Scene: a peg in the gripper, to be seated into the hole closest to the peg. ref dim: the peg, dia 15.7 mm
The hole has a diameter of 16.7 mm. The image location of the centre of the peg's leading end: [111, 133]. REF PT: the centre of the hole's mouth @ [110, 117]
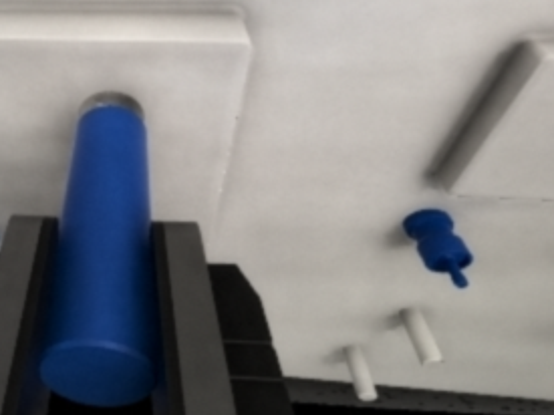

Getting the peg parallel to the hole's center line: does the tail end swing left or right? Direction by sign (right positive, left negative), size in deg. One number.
0
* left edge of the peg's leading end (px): [75, 130]
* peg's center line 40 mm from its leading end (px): [100, 309]
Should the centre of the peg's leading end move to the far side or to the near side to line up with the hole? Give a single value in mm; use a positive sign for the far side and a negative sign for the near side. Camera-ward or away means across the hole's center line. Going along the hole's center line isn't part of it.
+9
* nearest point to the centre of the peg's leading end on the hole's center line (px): [108, 159]
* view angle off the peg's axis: 39°
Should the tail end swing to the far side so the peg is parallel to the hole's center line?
yes
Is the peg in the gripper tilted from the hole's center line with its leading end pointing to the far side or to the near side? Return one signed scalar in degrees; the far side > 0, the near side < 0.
+7
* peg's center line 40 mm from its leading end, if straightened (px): [99, 325]
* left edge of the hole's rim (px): [78, 114]
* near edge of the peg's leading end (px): [112, 104]
